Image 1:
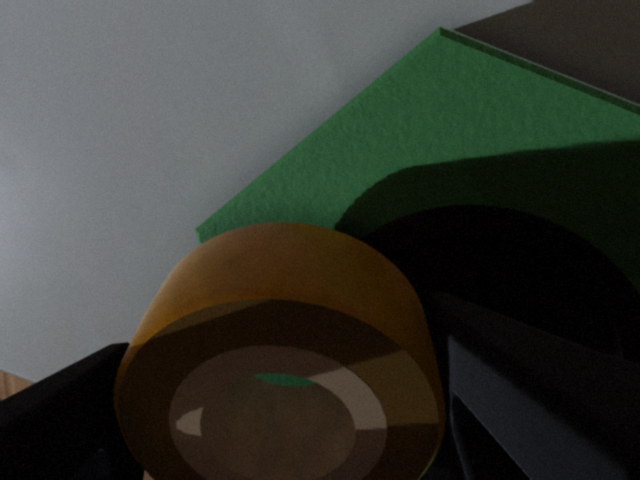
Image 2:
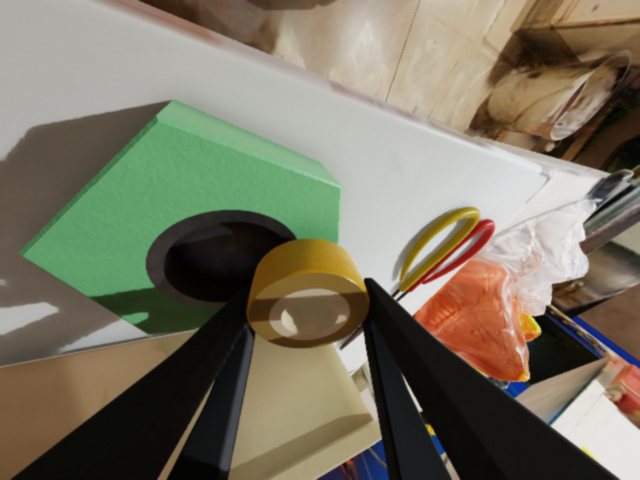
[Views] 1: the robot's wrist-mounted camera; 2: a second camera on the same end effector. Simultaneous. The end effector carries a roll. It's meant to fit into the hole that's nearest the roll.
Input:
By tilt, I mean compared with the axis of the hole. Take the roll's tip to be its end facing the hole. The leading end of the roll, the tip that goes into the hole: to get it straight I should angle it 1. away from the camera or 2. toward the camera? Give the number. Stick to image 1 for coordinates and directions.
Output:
1
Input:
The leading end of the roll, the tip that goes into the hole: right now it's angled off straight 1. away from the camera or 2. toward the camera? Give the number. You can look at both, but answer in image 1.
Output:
2
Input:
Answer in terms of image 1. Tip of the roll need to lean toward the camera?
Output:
No
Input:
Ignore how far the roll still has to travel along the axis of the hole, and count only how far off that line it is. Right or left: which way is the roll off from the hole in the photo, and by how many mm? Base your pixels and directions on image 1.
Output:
Left, 27.8 mm
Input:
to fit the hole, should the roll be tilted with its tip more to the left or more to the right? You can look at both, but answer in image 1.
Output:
right
